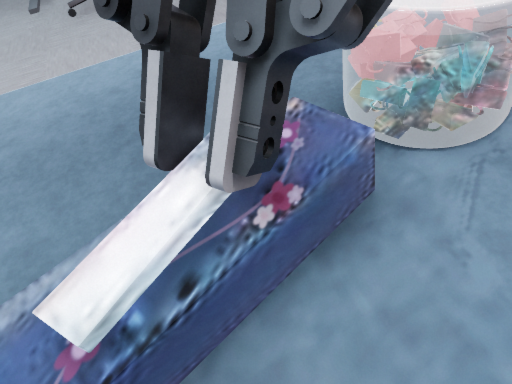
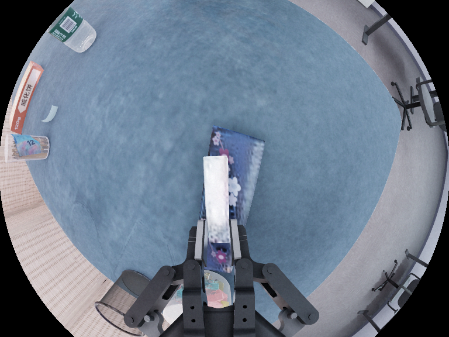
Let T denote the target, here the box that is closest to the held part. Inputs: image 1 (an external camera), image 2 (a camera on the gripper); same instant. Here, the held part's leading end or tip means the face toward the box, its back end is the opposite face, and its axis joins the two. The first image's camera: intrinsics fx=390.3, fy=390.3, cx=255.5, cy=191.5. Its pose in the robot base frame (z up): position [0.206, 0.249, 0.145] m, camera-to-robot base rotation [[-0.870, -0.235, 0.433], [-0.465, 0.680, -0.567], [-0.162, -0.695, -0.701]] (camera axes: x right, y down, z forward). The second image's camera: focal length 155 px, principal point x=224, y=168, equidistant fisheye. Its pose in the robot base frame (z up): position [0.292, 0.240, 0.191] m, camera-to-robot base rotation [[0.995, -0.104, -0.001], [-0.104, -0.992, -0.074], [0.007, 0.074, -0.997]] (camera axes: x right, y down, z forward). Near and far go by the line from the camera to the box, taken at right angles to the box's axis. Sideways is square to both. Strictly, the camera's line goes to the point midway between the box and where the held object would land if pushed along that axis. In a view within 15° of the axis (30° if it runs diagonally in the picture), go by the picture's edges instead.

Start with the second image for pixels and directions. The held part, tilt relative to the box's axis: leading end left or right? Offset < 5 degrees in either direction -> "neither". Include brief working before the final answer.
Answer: Leading end at x=217, y=200
10 mm back along its center line: x=216, y=203
If it were straight, that would be at x=216, y=203
The difference has a component of 0.1 px right
At about 1.18 px/mm, that's 0.1 / 1.18 = 0.1 mm
Its back end leans asin(0.1 / 10) = 1° that way, so its leading end points left
=> neither
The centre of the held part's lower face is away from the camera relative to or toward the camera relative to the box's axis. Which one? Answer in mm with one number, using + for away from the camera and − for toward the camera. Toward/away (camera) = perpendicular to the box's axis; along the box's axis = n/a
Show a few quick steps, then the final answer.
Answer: The second image: leading end at x=217, y=200, box at x=223, y=210
The first image: leading end at x=165, y=231, box at x=198, y=223
Let g be the gap along the axis, d the offset away from the second image's camera, and s the offset to the right in the second image
s ≈ -6.4 mm
In the second image it looks -9.5 mm out along the axis: 0.34 g + 0.94 d + 0.05 s = -9.5
In the first image it looks 1.7 mm out along the axis: 0.69 g + 0.36 d + 0.63 s = 1.7
Solving: g = 16.5 mm, d = -15.7 mm
=> -15.7
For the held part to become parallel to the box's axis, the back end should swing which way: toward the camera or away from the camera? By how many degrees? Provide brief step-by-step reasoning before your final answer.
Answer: If it were straight, the held part would be seen about 16° from end-on
It's seen about 15° from end-on
Its back end leans 16 - 15 = 1° toward the camera, so its leading end points away from the camera
=> Away, 1 degree
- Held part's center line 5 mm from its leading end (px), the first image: x=160, y=220
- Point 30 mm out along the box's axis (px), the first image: x=174, y=163
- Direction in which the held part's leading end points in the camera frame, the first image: [0.18, 0.69, 0.70]
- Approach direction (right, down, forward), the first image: [0.16, 0.69, 0.70]
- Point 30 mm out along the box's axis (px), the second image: x=222, y=222
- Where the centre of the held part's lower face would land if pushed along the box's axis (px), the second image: x=217, y=196
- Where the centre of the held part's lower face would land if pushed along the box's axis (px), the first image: x=181, y=260
